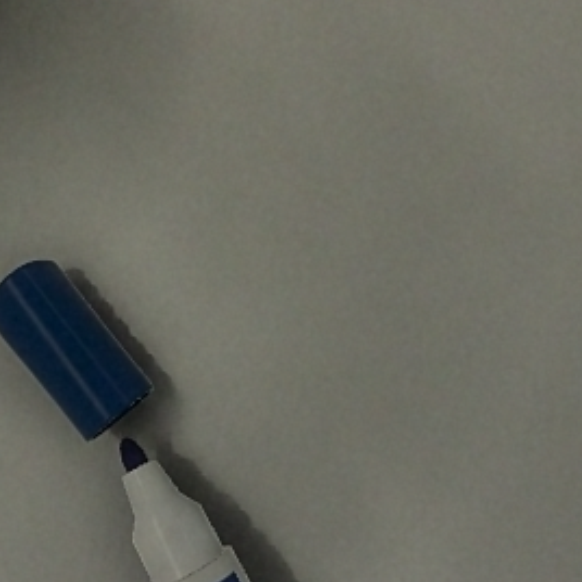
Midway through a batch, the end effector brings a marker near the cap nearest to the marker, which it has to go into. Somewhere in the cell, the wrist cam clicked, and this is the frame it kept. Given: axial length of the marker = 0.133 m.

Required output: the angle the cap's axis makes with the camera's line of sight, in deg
87 degrees
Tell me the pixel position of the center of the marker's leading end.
(123, 438)
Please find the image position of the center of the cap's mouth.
(121, 415)
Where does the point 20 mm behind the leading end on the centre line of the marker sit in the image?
(177, 544)
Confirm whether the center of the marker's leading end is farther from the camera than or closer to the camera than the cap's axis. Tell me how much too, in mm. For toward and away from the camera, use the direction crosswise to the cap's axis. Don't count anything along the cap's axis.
Hard to tell from this view: probably between 16.0 mm closer and 12.0 mm farther. A closer look or another angle would help.
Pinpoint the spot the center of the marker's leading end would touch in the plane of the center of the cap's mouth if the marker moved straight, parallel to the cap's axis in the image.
(111, 423)
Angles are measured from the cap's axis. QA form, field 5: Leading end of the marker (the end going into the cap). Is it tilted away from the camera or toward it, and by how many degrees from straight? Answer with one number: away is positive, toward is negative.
7°
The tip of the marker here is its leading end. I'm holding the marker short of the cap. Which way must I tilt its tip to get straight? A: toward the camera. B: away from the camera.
A
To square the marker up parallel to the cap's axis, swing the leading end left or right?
Left
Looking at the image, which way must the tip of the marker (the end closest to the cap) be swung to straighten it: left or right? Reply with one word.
left
